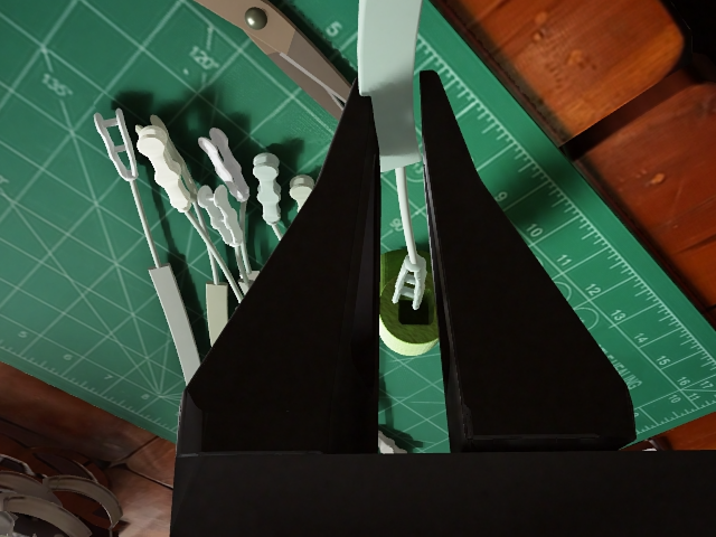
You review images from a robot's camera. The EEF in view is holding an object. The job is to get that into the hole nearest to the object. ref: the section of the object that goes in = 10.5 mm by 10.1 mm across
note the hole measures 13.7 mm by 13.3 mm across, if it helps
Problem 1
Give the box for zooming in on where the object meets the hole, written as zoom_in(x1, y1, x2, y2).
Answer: zoom_in(340, 260, 460, 380)
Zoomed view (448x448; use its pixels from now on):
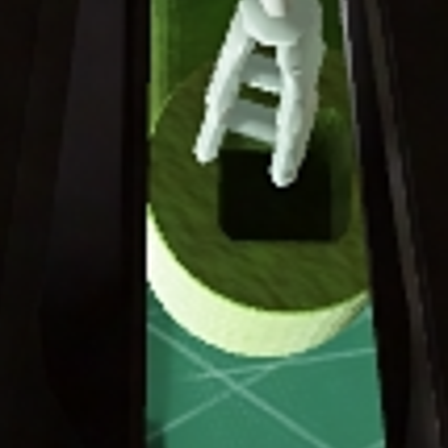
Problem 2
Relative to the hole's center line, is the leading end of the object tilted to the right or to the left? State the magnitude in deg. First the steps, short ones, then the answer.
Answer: Leading end at (254, 138)
20 mm back along its center line: (277, 64)
If it were straight, that would be at (267, 93)
The difference has a component of 11.1 px to the right
At about 11.31 px/mm, that's 11.1 / 11.31 = 1.0 mm
Its tail end leans asin(1.0 / 20) = 3° that way, so its leading end points to the left
So: 3 deg left
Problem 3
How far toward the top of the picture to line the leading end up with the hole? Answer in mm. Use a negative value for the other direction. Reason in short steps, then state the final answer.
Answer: Leading end at (254, 138), hole at (285, 174)
Gap along the axis ≈ 9.9 mm
Pushed straight in, it lands at (248, 158)
Its miss has a component of 16.7 px toward the top of the picture
Scale that way ≈ 9.7 px/mm
Offset = 16.7 / 9.7 = 1.7 mm
So: -1.7
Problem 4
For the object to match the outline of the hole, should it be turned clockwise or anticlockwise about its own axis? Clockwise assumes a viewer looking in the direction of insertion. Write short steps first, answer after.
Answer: Across its leading end, its midline runs from (204, 122) to (303, 154)
Matched to the hole, that would run from (202, 136) to (305, 140)
So it's rolled about 17° clockwise
So: anticlockwise
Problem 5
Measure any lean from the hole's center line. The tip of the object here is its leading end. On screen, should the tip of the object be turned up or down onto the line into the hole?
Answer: up
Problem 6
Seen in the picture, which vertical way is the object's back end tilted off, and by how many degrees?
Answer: Up, 8°
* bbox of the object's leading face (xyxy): [196, 90, 307, 185]
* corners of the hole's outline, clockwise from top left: (220, 106), (351, 110), (351, 243), (218, 240)
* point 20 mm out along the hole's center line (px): (300, 134)
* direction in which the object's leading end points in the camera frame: [-0.03, 0.37, 0.93]
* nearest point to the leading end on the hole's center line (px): (292, 155)
